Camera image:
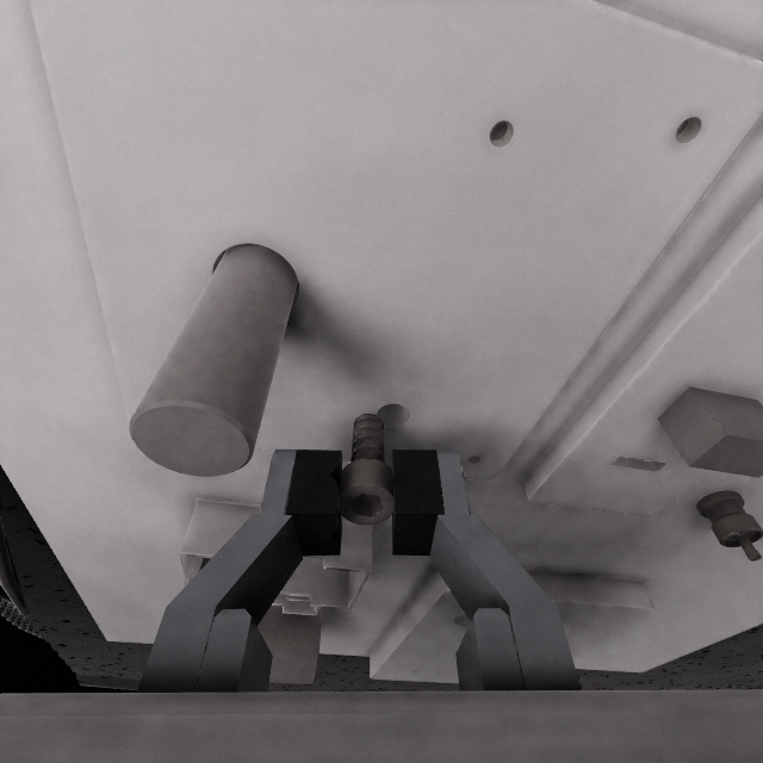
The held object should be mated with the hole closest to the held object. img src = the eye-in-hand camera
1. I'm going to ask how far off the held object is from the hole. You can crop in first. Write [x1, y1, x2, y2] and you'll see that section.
[240, 360, 430, 550]
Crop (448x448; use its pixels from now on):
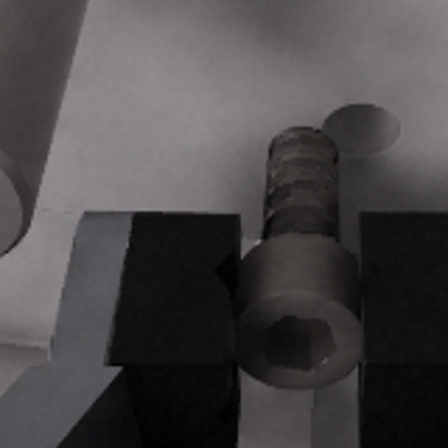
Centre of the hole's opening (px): [361, 132]
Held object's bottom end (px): [303, 153]
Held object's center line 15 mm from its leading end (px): [300, 242]
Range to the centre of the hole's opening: 11.5 cm
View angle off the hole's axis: 48°
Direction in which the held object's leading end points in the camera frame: [-0.01, -0.52, 0.86]
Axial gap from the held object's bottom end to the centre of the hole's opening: 0.0016 m
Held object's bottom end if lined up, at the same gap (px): [361, 142]
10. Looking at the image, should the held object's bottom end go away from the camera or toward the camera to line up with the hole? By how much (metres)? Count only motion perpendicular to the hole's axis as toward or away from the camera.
Toward, 0.0017 m
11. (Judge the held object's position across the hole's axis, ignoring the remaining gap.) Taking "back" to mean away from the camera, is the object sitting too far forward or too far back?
too far back
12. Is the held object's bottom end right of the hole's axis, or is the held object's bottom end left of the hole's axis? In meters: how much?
Left, 0.0067 m
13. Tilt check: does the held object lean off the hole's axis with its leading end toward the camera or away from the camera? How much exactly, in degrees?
Away, 12°
